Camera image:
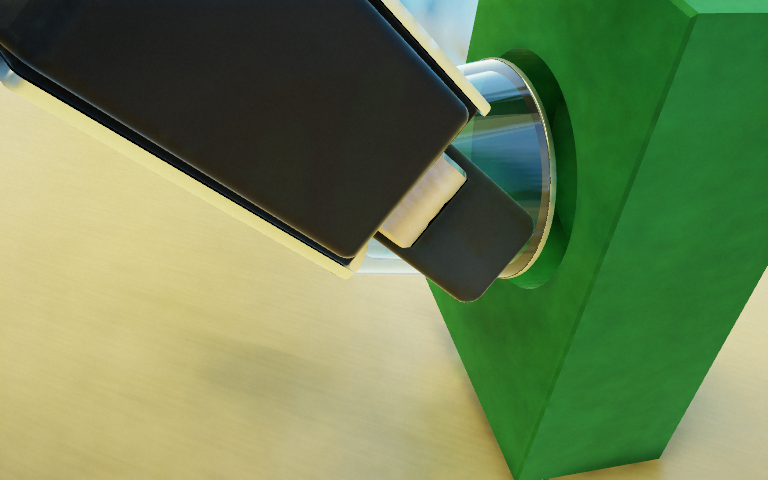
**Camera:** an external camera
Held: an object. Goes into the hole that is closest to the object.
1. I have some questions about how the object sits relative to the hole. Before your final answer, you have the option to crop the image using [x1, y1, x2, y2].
[378, 20, 768, 410]
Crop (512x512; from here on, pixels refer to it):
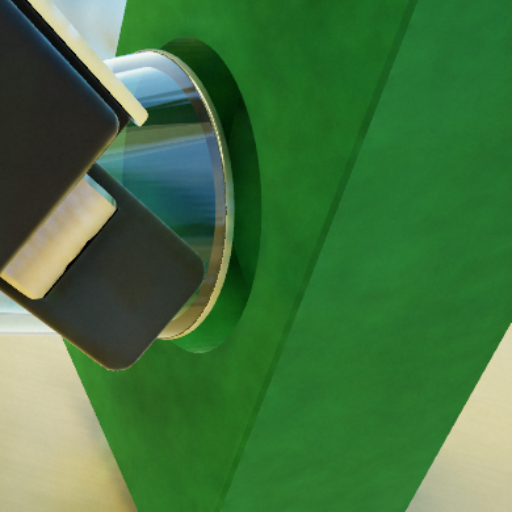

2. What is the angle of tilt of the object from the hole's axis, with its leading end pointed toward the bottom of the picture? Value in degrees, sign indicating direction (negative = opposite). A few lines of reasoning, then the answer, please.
Leading end at [154, 196]
10 mm back along its center line: [102, 200]
If it were straight, that would be at [100, 199]
The difference has a component of 1.2 px toward the bottom of the picture
At about 5.94 px/mm, that's 1.2 / 5.94 = 0.2 mm
Its tail end leans asin(0.2 / 10) = 1° that way, so its leading end points toward the top of the picture
=> -1

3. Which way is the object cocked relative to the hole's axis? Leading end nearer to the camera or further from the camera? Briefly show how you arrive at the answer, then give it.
If it were straight, the object would be seen about 66° from end-on
It's seen about 61° from end-on
Its tail end leans 66 - 61 = 5° nearer to the camera, so its leading end points further from the camera
=> Further

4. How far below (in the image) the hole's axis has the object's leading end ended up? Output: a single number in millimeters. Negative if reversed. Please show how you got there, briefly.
Leading end at [154, 196], hole at [182, 197]
Gap along the axis ≈ 4.7 mm
Pushed straight in, it lands at [180, 194]
Its miss has a component of 3.0 px toward the top of the picture
Scale that way ≈ 5.81 px/mm
Offset = 3.0 / 5.81 = 0.5 mm
=> -0.5

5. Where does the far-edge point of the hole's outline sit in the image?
[123, 200]

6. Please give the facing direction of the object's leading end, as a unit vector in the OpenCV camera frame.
[0.93, -0.11, 0.36]
